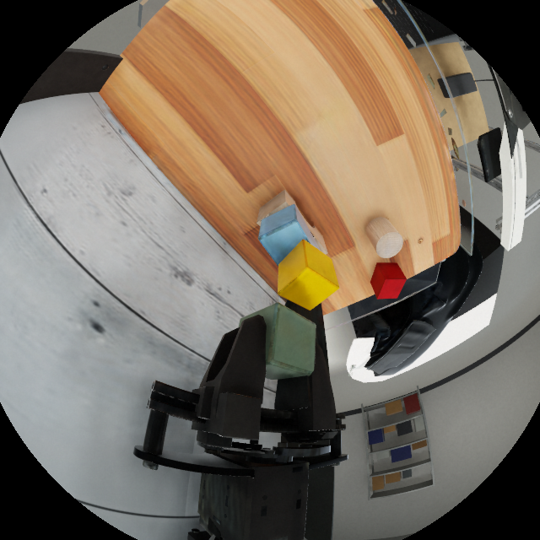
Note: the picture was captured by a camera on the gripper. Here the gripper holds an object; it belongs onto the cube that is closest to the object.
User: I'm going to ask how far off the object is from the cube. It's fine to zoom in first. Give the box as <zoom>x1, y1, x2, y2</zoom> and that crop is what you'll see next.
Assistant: <zoom>190, 210, 390, 410</zoom>
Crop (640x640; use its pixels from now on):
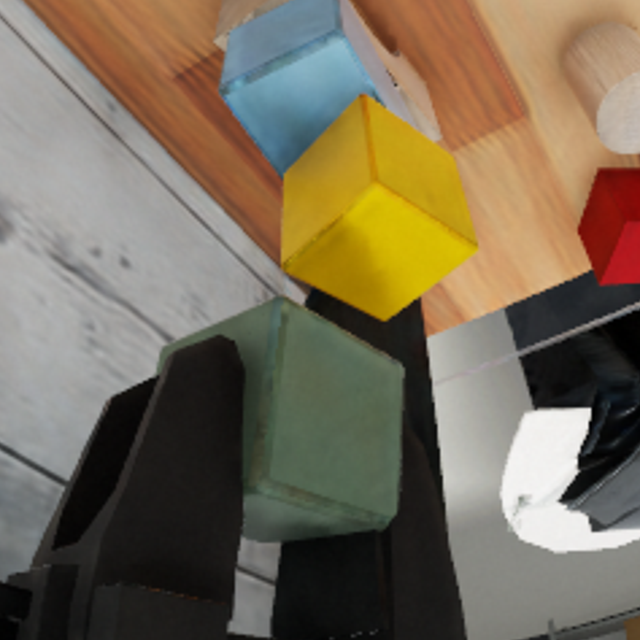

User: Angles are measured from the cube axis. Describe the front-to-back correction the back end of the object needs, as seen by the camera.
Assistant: Leaning toward the camera

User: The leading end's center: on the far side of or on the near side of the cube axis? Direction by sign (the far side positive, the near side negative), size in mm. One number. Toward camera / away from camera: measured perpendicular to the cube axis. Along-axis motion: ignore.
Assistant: -2.6

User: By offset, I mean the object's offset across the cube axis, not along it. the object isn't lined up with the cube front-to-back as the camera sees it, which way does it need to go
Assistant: back, away from the camera

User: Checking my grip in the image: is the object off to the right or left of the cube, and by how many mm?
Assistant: Left, 18.4 mm

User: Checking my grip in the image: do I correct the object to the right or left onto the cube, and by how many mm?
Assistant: Right, 18.4 mm

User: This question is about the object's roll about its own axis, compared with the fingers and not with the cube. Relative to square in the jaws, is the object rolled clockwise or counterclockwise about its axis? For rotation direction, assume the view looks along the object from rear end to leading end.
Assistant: Clockwise

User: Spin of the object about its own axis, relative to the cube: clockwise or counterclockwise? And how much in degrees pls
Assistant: Clockwise, 8.6°

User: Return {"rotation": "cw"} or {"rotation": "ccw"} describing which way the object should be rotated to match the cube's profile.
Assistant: {"rotation": "ccw"}

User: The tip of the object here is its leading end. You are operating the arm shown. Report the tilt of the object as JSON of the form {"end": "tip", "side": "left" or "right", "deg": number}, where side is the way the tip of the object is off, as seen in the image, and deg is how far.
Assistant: {"end": "tip", "side": "right", "deg": 5.5}

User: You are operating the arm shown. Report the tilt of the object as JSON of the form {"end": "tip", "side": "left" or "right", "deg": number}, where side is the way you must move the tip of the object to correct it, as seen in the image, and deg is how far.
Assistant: {"end": "tip", "side": "left", "deg": 5.5}
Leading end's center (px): (280,354)
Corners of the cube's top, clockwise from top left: (277,271), (374,181), (483,250), (384,325)
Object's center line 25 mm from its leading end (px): (263,499)
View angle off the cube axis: 46.8°

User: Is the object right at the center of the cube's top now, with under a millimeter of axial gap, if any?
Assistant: No
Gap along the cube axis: 22.3 mm
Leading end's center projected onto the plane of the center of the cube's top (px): (283,257)
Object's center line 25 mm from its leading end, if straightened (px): (276,492)
